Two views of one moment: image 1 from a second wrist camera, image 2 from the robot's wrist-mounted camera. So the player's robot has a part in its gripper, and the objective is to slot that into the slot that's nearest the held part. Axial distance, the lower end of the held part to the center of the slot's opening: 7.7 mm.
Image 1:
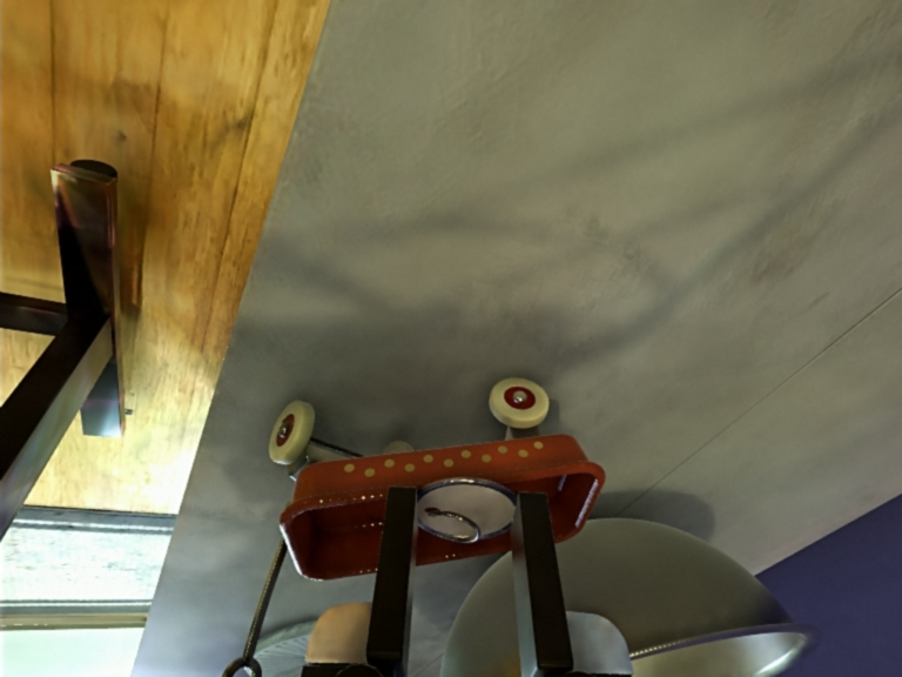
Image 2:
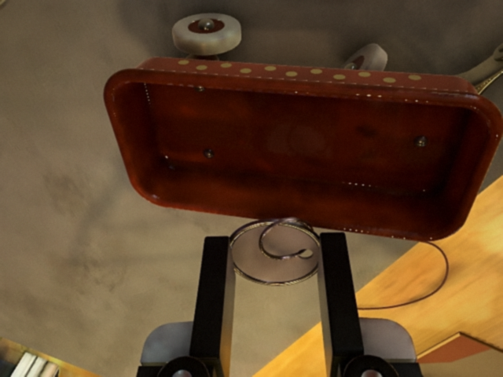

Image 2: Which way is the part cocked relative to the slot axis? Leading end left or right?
left

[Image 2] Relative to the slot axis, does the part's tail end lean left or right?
right

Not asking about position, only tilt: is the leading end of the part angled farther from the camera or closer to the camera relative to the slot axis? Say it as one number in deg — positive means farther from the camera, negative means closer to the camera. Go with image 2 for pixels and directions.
2

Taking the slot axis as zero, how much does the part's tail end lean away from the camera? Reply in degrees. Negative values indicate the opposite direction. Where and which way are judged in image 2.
-2

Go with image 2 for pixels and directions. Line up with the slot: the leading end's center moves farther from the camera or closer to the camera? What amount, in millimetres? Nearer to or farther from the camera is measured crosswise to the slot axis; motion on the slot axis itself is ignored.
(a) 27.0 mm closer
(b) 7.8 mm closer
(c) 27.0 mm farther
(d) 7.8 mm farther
a

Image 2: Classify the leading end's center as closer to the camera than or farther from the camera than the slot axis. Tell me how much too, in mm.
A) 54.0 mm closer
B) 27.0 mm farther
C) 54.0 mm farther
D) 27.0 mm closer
B
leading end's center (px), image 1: (462, 505)
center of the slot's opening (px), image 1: (450, 527)
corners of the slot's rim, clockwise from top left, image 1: (284, 513), (604, 470), (573, 538), (309, 580)
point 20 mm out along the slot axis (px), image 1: (462, 593)
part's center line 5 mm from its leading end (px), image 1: (462, 522)
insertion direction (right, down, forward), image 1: [-0.17, -0.63, 0.75]
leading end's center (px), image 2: (277, 248)
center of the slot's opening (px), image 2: (284, 164)
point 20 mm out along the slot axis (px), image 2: (270, 216)
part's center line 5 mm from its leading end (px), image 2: (278, 262)
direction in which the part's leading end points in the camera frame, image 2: [0.03, -0.68, 0.73]
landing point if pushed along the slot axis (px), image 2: (282, 230)
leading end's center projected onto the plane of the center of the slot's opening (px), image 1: (457, 480)

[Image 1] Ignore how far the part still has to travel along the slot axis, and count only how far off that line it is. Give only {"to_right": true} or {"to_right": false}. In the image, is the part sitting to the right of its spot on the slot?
{"to_right": true}
